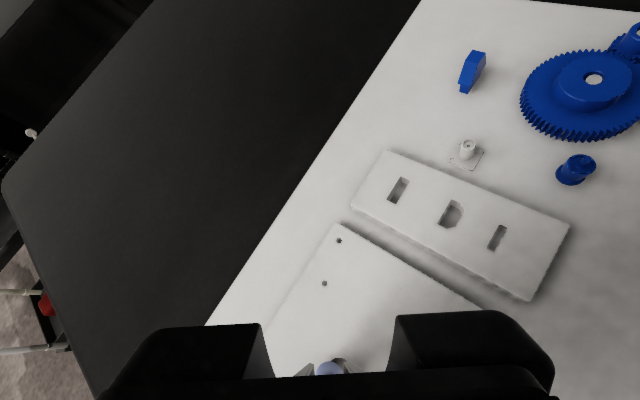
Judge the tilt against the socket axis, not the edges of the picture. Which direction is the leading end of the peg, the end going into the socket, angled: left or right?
left
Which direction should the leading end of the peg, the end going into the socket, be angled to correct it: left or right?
right
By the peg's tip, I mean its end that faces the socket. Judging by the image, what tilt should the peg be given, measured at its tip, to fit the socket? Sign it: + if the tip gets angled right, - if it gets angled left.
18°
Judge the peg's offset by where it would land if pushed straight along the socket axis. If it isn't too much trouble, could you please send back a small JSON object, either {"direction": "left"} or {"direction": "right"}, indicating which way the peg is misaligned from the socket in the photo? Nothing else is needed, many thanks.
{"direction": "left"}
